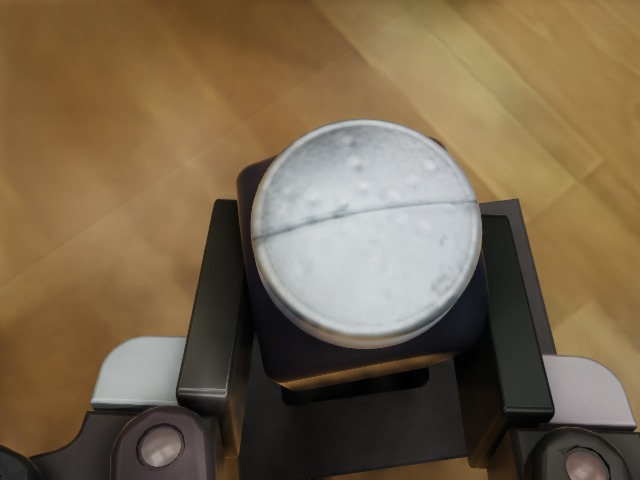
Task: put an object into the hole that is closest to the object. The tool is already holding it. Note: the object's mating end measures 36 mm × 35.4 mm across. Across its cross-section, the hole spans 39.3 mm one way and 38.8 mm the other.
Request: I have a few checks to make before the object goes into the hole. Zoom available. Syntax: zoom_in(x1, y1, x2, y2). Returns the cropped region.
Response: zoom_in(180, 100, 540, 460)
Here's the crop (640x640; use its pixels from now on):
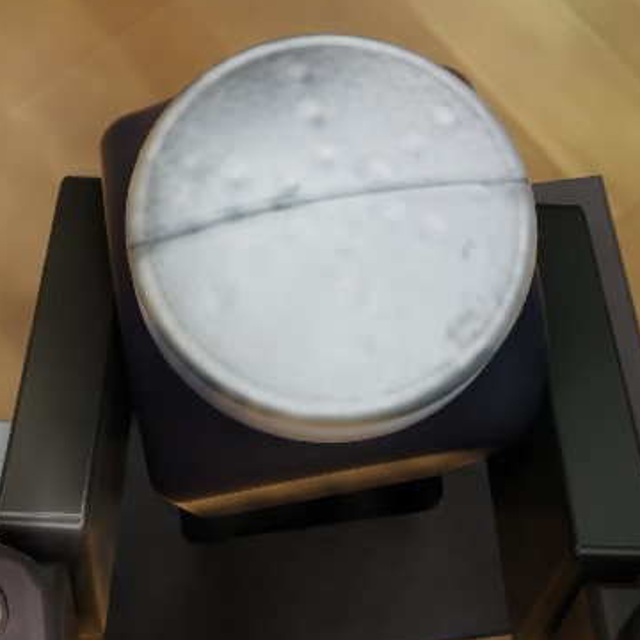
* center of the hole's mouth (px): [290, 391]
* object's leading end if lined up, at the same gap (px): [293, 376]
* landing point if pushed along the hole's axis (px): [294, 380]
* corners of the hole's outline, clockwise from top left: [143, 282], [399, 249], [447, 507], [172, 546]
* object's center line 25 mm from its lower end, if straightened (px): [306, 324]
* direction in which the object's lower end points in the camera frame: [-0.02, 0.27, 0.96]
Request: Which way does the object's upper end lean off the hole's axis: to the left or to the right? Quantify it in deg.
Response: 1° right
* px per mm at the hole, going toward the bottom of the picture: 6.8
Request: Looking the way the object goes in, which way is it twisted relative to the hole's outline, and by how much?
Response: Counterclockwise, 3°
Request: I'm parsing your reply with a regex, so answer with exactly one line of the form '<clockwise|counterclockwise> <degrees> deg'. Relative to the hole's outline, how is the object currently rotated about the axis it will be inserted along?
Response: counterclockwise 3 deg
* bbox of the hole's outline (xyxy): [143, 249, 447, 546]
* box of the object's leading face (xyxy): [147, 220, 454, 522]
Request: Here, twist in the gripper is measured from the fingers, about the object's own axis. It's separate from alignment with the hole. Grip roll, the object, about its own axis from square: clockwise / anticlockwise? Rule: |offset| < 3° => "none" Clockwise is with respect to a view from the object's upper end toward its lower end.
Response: anticlockwise
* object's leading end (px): [297, 364]
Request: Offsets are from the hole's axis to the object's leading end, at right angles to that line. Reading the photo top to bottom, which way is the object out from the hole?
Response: Toward the top
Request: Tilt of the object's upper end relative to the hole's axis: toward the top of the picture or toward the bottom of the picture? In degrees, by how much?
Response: 1° down
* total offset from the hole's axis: 2 mm
